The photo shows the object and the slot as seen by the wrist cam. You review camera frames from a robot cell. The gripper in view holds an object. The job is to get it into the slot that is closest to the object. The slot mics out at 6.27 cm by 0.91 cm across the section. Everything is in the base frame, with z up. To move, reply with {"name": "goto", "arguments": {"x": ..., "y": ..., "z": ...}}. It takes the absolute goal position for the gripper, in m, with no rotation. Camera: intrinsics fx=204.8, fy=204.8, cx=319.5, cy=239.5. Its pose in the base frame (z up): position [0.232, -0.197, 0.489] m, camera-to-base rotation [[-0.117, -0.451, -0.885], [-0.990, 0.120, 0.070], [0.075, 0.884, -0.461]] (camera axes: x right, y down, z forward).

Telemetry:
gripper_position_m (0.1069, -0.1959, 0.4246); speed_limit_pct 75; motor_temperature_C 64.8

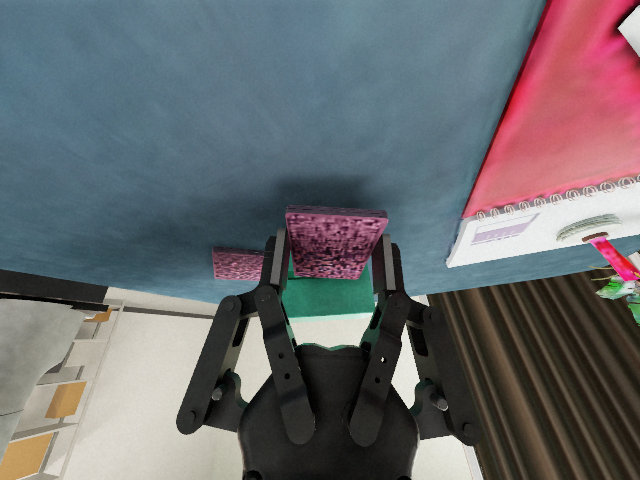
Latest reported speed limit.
75%
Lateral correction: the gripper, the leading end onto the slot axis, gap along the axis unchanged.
{"name": "goto", "arguments": {"x": 0.1081, "y": -0.1900, "z": 0.4193}}
